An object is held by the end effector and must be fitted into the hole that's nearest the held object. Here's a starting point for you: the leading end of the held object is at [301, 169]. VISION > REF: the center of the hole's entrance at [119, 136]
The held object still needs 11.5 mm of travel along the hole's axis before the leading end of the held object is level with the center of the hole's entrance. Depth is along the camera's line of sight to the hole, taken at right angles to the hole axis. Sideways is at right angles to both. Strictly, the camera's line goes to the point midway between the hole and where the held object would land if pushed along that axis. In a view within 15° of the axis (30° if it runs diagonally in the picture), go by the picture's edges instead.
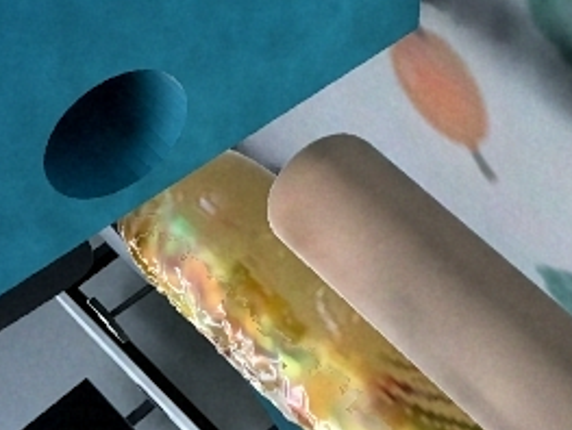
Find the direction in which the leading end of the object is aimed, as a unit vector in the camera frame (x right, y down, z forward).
[-0.74, -0.61, 0.29]
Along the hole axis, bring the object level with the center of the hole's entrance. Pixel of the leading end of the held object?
[239, 114]
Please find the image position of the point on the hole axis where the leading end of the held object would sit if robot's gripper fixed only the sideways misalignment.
[187, 199]
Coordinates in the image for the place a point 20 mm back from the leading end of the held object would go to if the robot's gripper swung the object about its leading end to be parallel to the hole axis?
[417, 271]
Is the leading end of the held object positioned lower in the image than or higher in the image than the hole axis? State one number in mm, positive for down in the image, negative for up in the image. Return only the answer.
-11
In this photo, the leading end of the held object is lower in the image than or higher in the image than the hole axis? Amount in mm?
11 mm higher
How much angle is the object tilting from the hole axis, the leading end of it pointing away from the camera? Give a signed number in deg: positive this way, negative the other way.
1
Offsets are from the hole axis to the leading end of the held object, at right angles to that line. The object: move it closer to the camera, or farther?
Closer
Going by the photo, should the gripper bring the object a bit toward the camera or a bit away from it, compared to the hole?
A bit toward the camera, 13 mm.
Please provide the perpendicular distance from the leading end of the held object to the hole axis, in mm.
17
